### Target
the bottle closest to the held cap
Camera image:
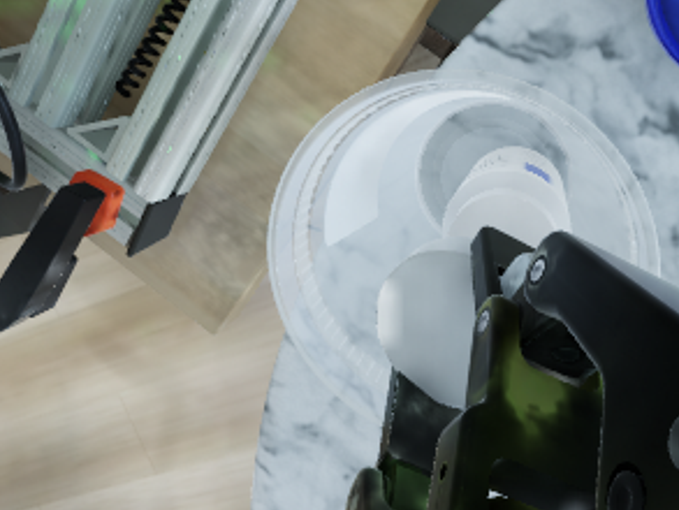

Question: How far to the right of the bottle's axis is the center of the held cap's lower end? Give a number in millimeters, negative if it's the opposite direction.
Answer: -6
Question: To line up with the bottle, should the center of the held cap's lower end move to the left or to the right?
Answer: Right
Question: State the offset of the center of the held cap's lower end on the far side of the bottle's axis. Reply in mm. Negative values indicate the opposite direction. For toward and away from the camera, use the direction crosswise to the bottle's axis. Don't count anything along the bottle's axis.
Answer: 9
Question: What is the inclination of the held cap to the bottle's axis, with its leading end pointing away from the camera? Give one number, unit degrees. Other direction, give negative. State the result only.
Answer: -3.5
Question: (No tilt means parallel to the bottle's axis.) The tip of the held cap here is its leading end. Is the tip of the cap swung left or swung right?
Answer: It's swung right.
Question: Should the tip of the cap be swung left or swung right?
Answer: It should be swung left.
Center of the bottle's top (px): x=501, y=250
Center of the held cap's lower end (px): x=464, y=311
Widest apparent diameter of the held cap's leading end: 161 px
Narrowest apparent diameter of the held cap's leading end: 136 px
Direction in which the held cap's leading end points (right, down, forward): [0.36, -0.17, 0.92]
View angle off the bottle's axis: 19.3 deg
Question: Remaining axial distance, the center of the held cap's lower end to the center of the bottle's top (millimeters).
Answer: Can't tell exactly from this far: roughly 20 to 41 mm. A closer look would settle it.
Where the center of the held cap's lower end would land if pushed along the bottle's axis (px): x=479, y=267
